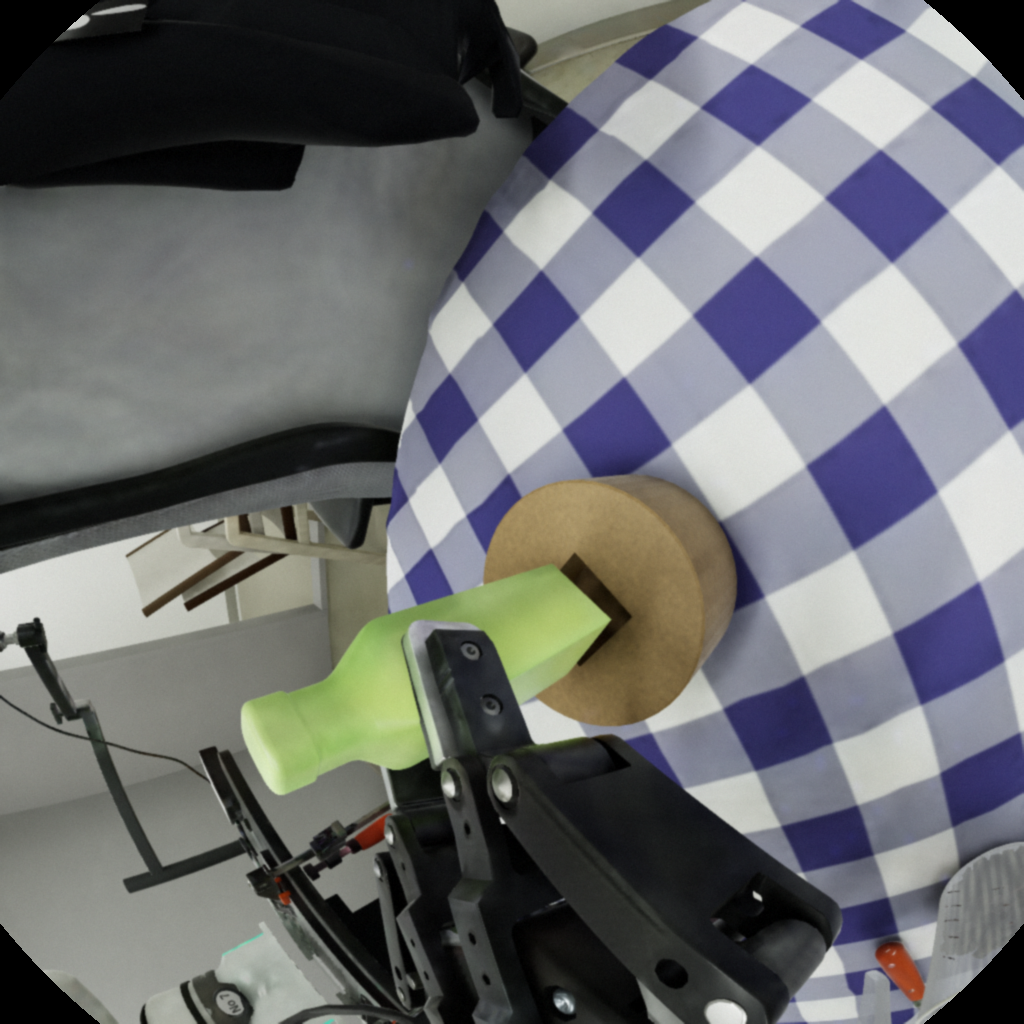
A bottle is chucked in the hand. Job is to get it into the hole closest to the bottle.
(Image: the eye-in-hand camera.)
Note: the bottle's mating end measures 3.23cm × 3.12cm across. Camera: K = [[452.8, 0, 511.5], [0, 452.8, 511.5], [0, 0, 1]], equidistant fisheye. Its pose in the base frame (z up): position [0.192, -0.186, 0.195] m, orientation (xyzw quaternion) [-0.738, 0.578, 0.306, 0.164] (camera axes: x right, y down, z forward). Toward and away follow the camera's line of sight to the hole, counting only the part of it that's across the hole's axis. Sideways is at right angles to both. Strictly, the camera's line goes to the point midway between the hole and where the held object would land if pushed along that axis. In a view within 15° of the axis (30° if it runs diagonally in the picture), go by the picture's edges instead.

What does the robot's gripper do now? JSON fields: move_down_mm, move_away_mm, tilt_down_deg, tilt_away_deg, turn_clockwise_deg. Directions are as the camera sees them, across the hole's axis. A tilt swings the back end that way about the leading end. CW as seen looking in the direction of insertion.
{"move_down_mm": 0.2, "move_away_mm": -2.5, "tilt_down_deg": 0, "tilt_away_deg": 0, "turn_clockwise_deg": 6}

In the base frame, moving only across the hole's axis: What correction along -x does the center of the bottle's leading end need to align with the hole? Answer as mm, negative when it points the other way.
-2

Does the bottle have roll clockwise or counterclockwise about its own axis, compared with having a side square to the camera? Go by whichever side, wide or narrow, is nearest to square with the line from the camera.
Counterclockwise

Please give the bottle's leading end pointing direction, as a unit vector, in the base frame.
[-0.01, 0.01, -1.00]

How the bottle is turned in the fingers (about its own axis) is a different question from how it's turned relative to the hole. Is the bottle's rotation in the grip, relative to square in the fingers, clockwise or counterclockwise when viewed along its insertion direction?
Counterclockwise

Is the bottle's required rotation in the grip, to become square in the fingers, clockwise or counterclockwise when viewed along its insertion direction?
Clockwise

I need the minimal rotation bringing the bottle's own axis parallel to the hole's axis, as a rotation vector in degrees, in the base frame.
[0, 0, 0]

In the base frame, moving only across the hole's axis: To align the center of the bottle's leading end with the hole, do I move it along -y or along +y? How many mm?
2 mm -y

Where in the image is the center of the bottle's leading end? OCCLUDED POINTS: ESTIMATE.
(563, 618)

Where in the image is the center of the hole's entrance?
(577, 611)

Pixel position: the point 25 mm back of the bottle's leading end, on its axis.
(523, 639)

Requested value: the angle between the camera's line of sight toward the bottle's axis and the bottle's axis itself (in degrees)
38

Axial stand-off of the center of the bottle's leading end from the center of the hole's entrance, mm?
7 mm

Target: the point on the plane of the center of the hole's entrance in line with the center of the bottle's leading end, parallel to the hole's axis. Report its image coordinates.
(573, 613)

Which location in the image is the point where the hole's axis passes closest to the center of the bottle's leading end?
(568, 616)

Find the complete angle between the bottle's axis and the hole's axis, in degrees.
0
